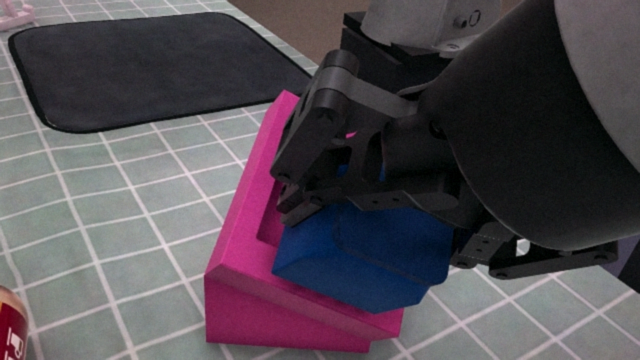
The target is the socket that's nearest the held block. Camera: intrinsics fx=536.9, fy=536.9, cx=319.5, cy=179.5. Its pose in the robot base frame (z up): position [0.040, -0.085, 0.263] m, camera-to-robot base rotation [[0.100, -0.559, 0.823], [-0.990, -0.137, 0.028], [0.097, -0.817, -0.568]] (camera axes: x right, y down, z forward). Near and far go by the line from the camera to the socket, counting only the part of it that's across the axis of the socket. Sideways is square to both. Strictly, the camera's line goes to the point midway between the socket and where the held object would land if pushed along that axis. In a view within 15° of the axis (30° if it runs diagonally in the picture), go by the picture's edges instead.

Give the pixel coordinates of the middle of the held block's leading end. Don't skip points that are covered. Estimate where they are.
(338, 239)
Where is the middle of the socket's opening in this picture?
(326, 208)
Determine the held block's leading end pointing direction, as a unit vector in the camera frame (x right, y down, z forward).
[-0.45, 0.33, 0.83]
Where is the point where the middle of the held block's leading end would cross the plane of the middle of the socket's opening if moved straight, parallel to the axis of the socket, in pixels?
(333, 242)
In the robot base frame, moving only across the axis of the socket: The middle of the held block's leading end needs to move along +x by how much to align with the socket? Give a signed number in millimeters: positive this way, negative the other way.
14.2
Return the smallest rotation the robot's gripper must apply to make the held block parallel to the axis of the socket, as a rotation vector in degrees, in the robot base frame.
[0, 0, 0]
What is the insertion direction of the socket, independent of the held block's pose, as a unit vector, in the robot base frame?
[0.46, 0.41, -0.79]
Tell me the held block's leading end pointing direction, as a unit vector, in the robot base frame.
[0.45, 0.42, -0.79]
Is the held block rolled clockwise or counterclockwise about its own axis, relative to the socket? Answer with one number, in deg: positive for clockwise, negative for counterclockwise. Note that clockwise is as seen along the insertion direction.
-1.1
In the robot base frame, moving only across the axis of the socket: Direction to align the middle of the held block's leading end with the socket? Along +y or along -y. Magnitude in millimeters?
+y, 6.1 mm
